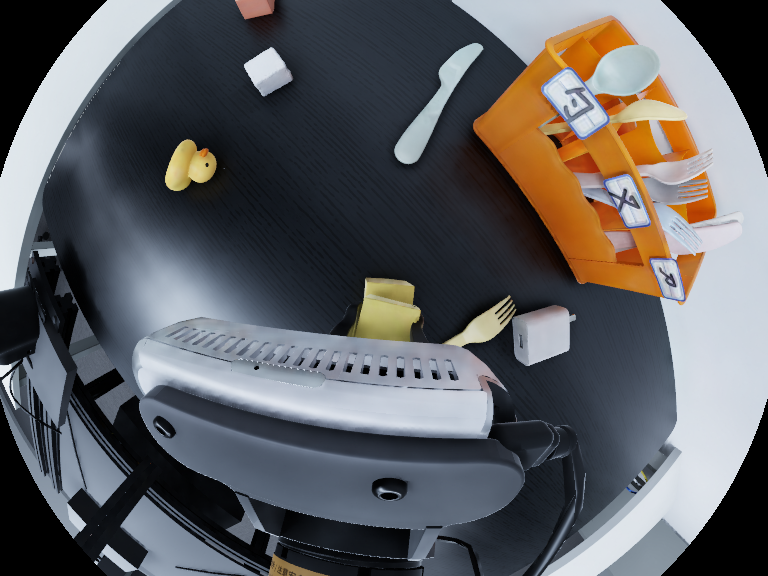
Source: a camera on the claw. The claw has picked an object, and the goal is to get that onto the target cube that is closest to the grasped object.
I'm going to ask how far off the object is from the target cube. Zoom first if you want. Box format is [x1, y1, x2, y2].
[300, 260, 440, 400]
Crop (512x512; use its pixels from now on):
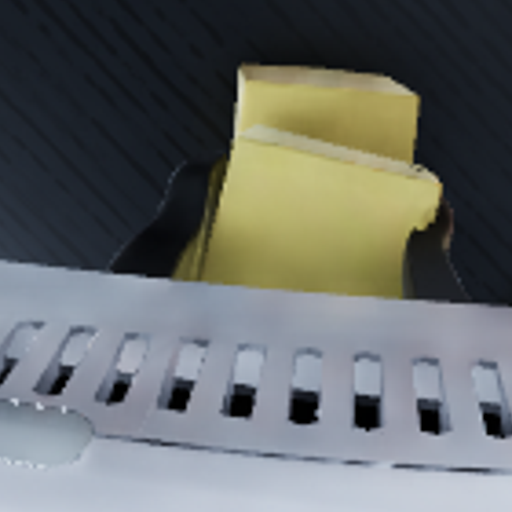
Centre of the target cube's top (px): [323, 175]
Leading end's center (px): [321, 230]
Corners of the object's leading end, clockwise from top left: [254, 123], [430, 167], [385, 333], [213, 290]
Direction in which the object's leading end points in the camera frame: [0.03, -0.03, 1.00]
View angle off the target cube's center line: 12.8 degrees
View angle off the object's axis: 9.2 degrees
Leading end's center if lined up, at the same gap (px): [325, 180]
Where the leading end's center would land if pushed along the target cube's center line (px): [319, 223]
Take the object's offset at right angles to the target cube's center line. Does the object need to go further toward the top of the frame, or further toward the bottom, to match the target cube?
Further toward the top
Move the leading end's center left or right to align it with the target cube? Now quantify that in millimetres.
Right, 0.8 mm
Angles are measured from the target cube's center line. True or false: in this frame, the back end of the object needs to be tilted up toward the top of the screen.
False
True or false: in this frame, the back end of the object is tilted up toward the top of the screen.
True
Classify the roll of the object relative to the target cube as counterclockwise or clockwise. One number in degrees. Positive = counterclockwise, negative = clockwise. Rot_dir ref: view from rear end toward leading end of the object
-8.1
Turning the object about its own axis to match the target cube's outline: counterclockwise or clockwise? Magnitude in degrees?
Counterclockwise, 8.1 degrees
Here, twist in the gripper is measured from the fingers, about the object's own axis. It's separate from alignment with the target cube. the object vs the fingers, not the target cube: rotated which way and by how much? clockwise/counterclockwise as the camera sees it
clockwise, 8.6°
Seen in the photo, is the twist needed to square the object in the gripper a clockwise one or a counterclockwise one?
It's a counterclockwise twist.
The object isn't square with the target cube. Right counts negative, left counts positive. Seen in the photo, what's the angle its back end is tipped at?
5.3°
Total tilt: 8.0 degrees
